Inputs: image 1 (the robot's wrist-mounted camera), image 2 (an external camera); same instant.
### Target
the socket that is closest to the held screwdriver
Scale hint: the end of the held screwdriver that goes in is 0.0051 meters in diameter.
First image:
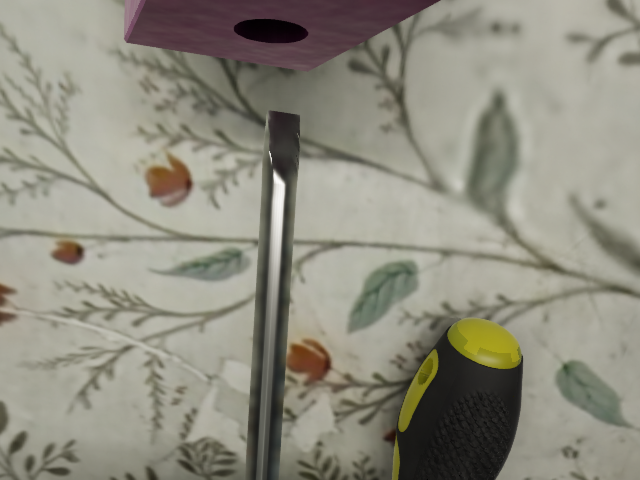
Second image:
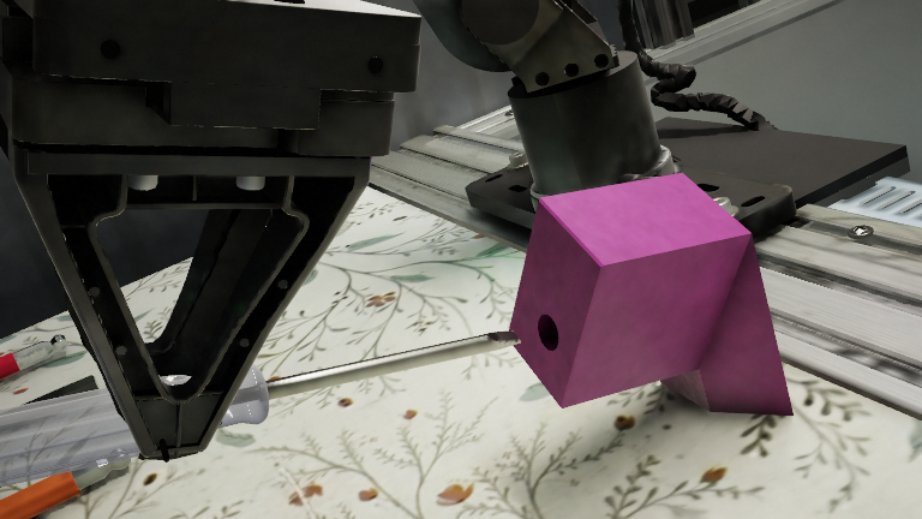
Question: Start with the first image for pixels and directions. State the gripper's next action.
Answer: Shift the held screwdriver 2.1 mm left and 2.1 mm away from the camera. Then slide it straight in.
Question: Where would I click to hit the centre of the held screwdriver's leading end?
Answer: [283, 112]
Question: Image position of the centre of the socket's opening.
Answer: [271, 31]
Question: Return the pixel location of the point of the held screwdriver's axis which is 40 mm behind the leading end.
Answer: [266, 401]
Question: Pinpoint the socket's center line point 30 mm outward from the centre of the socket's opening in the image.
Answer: [263, 245]
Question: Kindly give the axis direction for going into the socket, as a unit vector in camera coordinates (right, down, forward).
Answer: [0.04, -1.00, -0.03]
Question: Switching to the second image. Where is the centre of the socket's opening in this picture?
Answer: [548, 332]
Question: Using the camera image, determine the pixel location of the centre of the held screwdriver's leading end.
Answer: [516, 336]
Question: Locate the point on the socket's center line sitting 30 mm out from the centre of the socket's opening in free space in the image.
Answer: [453, 355]
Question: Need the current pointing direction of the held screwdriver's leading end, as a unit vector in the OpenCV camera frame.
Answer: [0.89, -0.15, 0.43]
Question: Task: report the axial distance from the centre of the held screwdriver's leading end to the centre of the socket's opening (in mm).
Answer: 11.6 mm
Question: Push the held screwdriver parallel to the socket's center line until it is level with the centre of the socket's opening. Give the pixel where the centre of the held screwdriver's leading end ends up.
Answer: [552, 327]
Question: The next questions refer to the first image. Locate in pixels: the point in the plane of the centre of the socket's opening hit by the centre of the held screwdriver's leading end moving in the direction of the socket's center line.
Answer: [286, 27]
